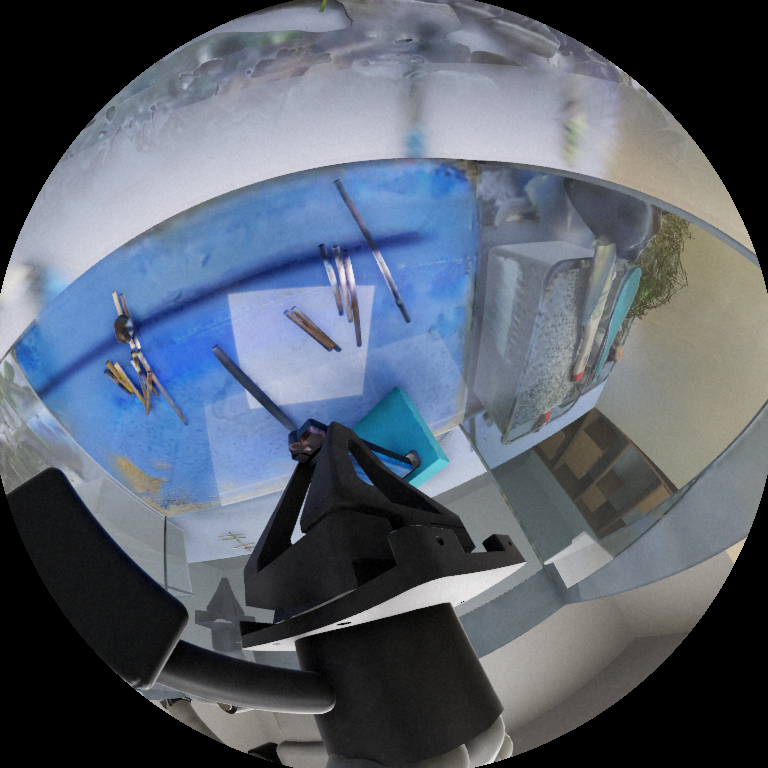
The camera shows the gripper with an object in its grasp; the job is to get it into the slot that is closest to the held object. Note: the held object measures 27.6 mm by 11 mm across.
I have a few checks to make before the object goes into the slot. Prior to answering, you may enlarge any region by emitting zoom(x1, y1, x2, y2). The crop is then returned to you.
zoom(290, 360, 480, 550)
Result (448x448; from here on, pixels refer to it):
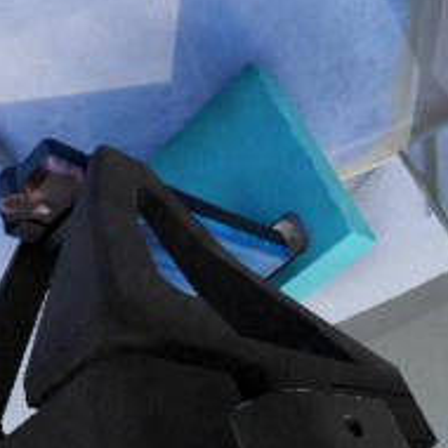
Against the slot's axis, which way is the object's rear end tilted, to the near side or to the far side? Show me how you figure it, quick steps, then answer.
If it were straight, the object would be seen about 38° from end-on
It's seen about 41° from end-on
Its rear end leans 41 - 38 = 3° to the far side, so its leading end points to the near side
So: Far side
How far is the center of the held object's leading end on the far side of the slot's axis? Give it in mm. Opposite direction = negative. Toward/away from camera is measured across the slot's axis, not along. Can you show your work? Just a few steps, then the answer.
Leading end at (257, 269), slot at (261, 258)
Gap along the axis ≈ 0.8 mm
Pushed straight in, it lands at (259, 269)
Its miss has a component of 1.1 px to the near side
Scale that way ≈ 2.6 px/mm
Offset = 1.1 / 2.6 = 0.4 mm
So: -0.4
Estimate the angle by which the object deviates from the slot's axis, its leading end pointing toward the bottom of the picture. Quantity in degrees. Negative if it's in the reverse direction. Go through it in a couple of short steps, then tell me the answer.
Leading end at (257, 269)
50 mm back along its center line: (131, 226)
If it were straight, that would be at (135, 233)
The difference has a component of 5.3 px toward the top of the picture
At about 3.99 px/mm, that's 5.3 / 3.99 = 1.3 mm
Its rear end leans asin(1.3 / 50) = 1° that way, so its leading end points toward the bottom of the picture
So: 1
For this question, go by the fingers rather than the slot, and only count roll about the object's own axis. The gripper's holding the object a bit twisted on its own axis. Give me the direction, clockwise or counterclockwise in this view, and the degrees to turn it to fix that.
Counterclockwise, 3°
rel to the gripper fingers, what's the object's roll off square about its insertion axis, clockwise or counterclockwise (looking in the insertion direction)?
clockwise
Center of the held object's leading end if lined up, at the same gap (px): (260, 258)
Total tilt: 3°
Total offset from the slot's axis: 3.4 mm
